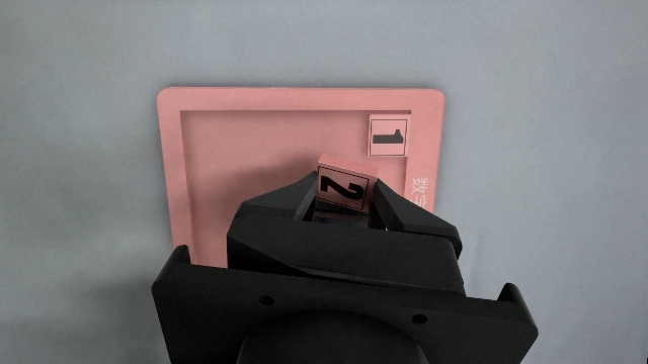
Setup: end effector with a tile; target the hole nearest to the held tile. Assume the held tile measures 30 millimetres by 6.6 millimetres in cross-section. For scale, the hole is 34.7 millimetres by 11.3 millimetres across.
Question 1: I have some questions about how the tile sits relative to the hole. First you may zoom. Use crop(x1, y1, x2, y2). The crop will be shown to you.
crop(280, 120, 410, 250)
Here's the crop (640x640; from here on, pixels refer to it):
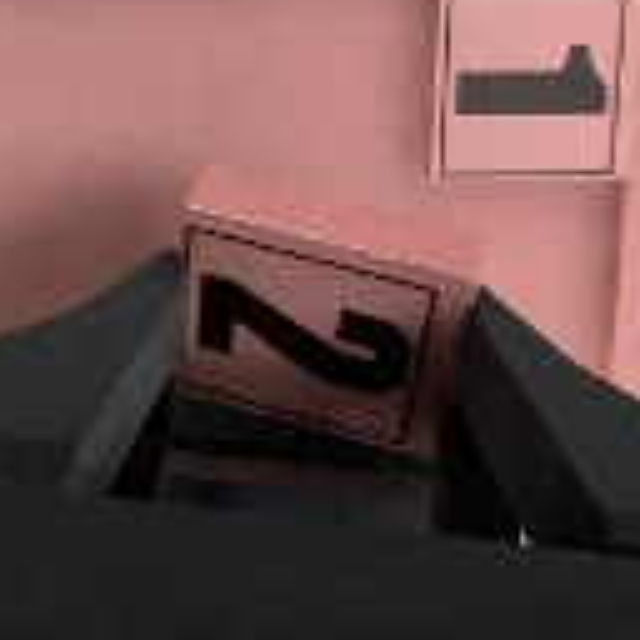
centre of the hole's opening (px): [300, 424]
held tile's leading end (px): [307, 403]
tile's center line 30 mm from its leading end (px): [336, 218]
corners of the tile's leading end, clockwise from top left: [188, 346], [445, 416], [432, 462], [170, 389]
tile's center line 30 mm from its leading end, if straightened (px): [339, 220]
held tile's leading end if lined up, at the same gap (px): [306, 387]
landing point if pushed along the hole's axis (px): [301, 439]
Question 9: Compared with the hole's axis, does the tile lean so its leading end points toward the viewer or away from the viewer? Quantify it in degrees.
0°
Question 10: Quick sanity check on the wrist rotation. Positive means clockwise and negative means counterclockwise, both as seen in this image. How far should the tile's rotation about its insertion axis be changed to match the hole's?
-11°
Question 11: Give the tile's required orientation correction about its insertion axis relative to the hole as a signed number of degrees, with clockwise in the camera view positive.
-11°
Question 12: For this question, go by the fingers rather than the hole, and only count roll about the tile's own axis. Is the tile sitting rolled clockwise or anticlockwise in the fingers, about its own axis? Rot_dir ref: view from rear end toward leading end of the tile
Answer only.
clockwise
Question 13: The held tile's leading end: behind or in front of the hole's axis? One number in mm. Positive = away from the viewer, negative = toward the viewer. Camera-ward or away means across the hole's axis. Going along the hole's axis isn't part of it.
-2
